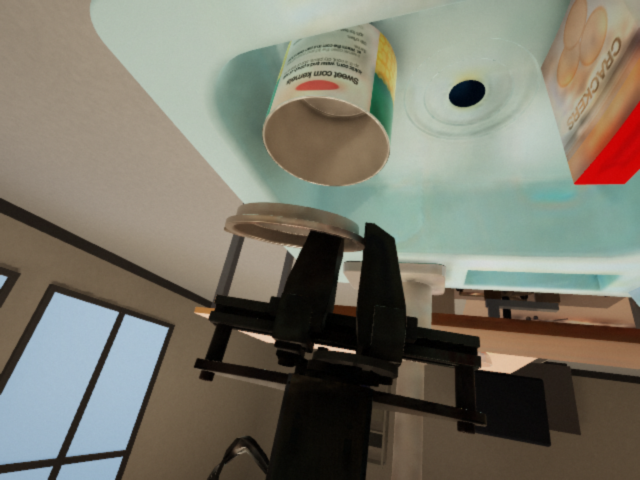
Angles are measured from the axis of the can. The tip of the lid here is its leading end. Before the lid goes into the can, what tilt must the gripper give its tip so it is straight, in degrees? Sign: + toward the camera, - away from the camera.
-16°
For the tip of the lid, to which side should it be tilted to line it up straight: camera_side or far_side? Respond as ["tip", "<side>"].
["tip", "far_side"]
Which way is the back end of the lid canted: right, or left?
It's canted right.
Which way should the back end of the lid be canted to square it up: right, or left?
It should be canted left.
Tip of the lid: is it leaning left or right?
Left.
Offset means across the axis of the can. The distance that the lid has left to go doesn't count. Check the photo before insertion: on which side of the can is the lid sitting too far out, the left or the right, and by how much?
The left, 5.1 mm
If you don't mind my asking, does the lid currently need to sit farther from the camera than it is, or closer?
closer
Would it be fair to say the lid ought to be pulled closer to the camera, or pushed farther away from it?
pulled
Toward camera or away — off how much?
10.0 mm away from the camera.
